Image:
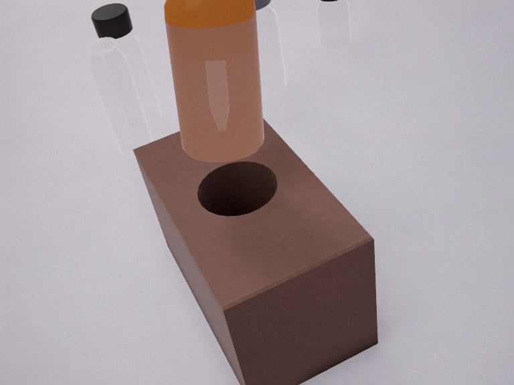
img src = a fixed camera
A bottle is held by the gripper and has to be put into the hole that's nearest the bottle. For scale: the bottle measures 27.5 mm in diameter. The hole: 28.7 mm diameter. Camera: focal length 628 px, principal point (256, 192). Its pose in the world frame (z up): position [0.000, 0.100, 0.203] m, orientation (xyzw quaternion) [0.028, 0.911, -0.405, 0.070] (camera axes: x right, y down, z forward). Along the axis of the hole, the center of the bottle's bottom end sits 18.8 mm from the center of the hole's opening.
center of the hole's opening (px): (237, 187)
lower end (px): (223, 145)
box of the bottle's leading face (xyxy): [182, 128, 264, 164]
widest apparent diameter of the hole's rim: 81 px
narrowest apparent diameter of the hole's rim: 53 px
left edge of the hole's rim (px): (197, 196)
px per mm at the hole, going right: 2.8
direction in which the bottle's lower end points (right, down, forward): [0.06, 0.87, 0.50]
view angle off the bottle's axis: 65 degrees
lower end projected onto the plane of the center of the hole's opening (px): (233, 186)
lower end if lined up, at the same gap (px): (227, 146)
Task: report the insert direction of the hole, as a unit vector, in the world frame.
[0.00, 0.00, -1.00]
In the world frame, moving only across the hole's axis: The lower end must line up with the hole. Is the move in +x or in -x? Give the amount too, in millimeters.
1.5 mm -x
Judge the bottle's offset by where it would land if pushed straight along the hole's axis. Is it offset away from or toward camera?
Away
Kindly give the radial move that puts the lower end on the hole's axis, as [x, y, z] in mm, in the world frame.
[-1.5, 0.8, 0.0]
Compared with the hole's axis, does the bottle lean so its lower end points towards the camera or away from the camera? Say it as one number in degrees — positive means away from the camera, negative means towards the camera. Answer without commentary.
-11
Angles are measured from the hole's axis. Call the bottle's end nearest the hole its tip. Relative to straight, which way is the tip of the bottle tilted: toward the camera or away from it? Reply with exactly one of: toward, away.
toward
